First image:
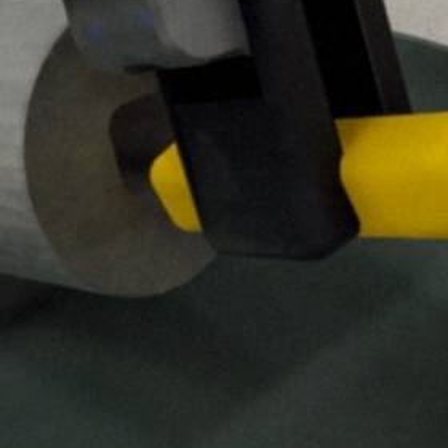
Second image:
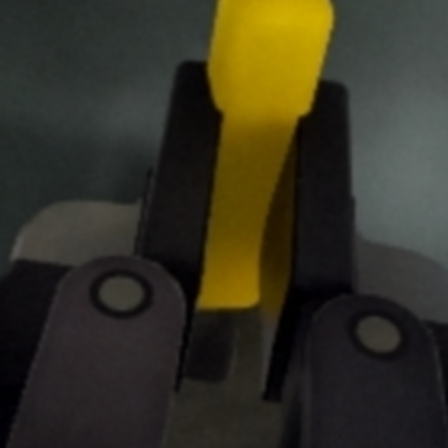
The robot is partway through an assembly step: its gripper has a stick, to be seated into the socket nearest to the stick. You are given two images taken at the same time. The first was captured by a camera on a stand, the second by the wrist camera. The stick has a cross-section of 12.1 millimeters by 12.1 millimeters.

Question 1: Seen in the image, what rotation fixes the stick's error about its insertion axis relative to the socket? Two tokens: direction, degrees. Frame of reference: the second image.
clockwise 14
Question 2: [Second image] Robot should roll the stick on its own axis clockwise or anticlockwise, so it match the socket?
clockwise
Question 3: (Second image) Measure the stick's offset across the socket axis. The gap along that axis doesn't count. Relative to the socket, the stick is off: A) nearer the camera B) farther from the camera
B
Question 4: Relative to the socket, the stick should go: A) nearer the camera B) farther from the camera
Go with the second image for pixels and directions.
A
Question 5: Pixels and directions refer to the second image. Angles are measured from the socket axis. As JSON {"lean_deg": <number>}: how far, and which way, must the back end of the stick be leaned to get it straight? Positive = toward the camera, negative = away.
{"lean_deg": -4}
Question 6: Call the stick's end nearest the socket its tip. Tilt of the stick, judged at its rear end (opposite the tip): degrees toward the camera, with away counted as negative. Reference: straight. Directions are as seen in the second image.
4°
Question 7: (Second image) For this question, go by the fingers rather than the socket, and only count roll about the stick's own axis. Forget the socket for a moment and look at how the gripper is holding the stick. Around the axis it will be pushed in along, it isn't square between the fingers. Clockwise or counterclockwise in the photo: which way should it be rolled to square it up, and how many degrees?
clockwise, 14 degrees
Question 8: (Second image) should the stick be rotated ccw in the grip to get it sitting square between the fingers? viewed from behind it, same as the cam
no
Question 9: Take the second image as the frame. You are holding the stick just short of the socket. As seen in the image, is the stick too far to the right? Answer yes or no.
Yes
